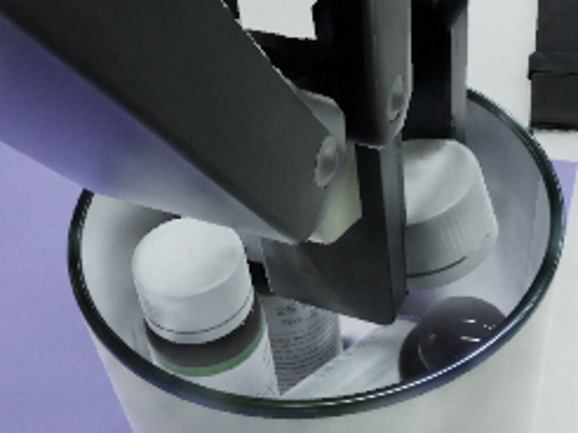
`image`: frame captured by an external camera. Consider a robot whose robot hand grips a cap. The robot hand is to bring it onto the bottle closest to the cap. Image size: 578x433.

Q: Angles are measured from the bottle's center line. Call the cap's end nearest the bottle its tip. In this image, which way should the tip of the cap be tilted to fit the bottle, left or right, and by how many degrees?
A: Left, 14 degrees

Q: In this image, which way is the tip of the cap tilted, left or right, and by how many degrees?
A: Right, 14 degrees

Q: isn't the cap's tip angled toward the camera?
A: yes

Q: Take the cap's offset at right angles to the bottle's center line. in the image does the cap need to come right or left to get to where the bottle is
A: right

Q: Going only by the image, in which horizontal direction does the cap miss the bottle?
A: Leftward

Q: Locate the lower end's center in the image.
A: x=430, y=243

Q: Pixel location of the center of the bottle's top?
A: x=463, y=330

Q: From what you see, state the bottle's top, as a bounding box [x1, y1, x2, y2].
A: [417, 295, 510, 367]

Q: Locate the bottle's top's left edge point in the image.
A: x=417, y=328

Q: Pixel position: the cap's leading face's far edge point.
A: x=433, y=199

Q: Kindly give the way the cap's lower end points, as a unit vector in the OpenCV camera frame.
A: [0.33, 0.70, 0.63]

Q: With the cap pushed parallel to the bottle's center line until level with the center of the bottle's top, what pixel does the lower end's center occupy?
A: x=430, y=330

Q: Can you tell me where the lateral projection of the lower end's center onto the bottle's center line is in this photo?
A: x=467, y=242
